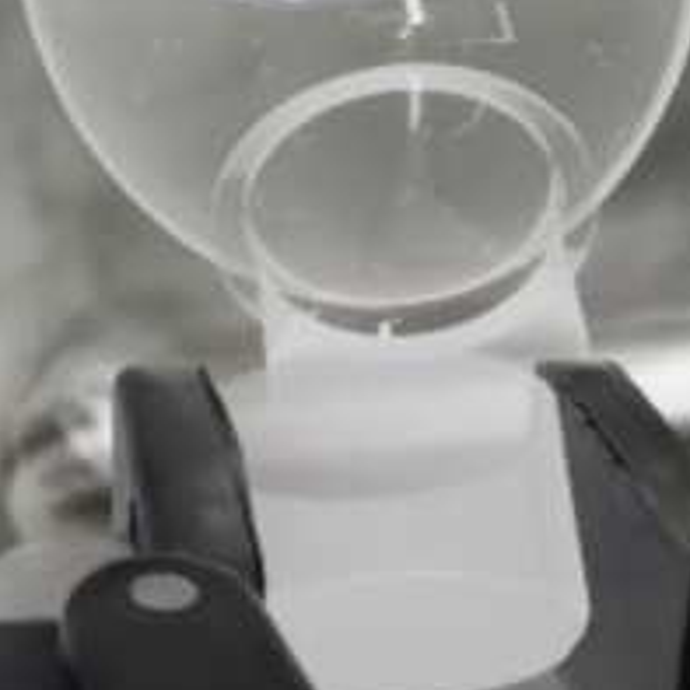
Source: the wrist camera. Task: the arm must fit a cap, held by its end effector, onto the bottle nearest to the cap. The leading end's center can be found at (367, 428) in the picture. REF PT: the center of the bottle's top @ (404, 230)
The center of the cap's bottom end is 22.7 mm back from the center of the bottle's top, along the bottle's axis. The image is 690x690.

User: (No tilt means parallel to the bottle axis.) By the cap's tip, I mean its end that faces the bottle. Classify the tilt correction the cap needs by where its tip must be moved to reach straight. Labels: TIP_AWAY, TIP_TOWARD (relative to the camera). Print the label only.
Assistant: TIP_AWAY
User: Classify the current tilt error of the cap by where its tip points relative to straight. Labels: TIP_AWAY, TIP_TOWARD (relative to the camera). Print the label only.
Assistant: TIP_TOWARD
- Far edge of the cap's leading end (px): (382, 498)
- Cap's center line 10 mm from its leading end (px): (380, 548)
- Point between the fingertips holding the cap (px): (357, 470)
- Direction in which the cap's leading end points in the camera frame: [-0.01, -0.85, 0.52]
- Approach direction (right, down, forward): [0.04, -0.63, 0.77]
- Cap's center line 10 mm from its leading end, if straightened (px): (380, 525)
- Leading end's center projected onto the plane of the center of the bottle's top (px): (341, 237)
